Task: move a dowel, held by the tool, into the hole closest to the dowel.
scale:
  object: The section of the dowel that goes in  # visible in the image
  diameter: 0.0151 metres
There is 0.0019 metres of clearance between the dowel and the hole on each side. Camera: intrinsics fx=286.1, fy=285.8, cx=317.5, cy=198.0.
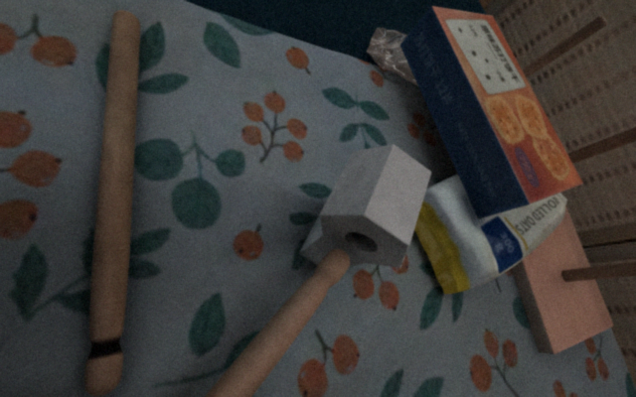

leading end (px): [344, 252]
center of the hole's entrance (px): [361, 242]
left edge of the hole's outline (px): [345, 235]
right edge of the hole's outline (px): [377, 249]
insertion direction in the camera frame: [0.41, -0.75, 0.51]
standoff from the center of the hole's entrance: 0.0039 m
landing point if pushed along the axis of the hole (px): [347, 246]
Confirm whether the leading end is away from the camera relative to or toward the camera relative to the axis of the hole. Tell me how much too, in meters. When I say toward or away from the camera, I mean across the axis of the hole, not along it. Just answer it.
away, 0.0124 m
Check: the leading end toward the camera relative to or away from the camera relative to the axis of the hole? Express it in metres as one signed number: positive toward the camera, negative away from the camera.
-0.0124
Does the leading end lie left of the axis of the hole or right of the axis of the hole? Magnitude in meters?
left, 0.0063 m
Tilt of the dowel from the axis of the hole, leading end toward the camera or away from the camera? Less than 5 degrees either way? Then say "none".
none
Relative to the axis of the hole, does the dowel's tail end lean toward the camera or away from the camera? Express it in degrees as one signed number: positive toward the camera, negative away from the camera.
-2
